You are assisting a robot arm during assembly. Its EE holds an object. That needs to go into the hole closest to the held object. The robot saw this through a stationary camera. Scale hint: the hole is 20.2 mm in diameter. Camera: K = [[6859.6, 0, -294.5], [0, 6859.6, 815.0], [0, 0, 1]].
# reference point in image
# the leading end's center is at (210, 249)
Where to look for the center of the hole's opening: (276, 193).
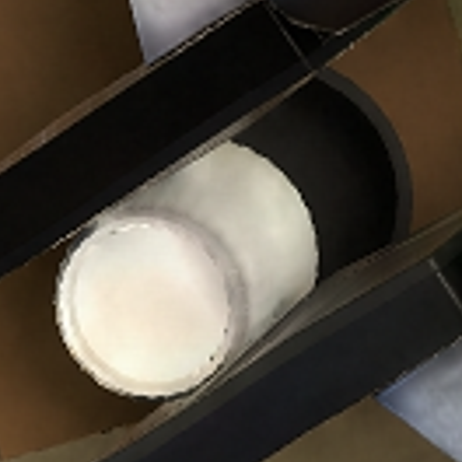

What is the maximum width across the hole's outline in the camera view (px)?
251

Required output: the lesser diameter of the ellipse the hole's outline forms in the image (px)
236

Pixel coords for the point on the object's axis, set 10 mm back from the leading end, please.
(178, 277)

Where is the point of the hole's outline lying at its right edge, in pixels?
(400, 201)

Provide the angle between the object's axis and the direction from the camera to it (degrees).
19.4

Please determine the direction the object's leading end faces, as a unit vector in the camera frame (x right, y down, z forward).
[0.32, -0.30, 0.90]

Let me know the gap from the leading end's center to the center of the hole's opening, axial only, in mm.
7.9

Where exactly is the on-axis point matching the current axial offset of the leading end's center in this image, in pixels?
(255, 213)

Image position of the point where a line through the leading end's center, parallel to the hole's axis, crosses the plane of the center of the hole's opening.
(231, 228)

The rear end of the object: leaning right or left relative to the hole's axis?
left

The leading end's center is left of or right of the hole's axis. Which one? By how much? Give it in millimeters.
3.6 mm left

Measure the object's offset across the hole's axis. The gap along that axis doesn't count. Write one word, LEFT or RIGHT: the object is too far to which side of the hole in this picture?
LEFT

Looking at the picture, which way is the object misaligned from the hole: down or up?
Down
